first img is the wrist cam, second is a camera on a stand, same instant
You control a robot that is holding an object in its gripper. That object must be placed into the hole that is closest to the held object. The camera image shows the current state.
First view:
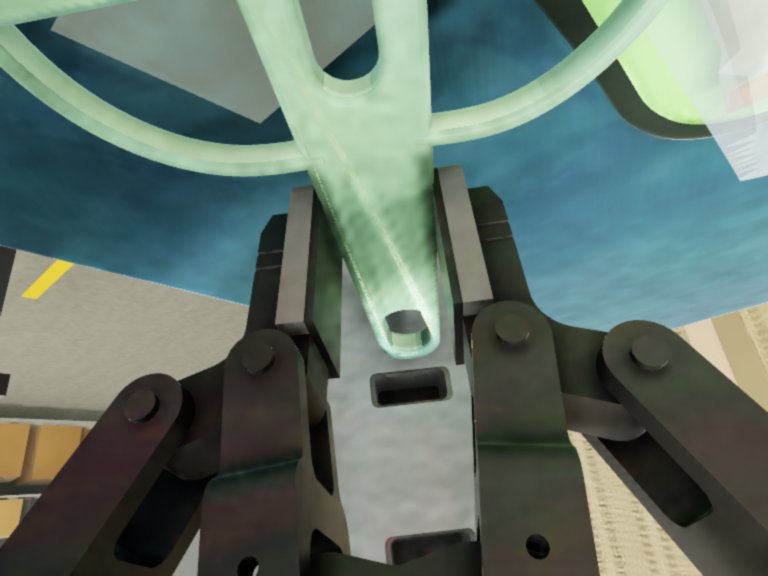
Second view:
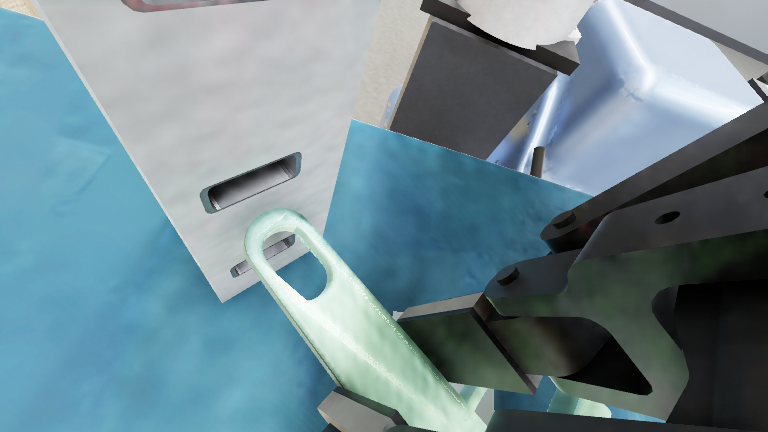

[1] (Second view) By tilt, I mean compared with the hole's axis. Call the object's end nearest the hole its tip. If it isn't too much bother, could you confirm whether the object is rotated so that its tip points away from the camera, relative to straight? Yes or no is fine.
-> No
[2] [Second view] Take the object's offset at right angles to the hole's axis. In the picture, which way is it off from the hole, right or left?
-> left
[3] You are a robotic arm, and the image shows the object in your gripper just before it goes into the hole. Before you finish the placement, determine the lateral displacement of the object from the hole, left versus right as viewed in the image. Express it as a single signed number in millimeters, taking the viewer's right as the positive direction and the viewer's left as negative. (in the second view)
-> -3.9 mm
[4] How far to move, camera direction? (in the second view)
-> 10.1 mm toward the camera.
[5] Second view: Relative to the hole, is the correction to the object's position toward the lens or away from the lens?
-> Toward the lens
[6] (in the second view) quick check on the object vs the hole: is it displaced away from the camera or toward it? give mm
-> away from the camera, 10.1 mm
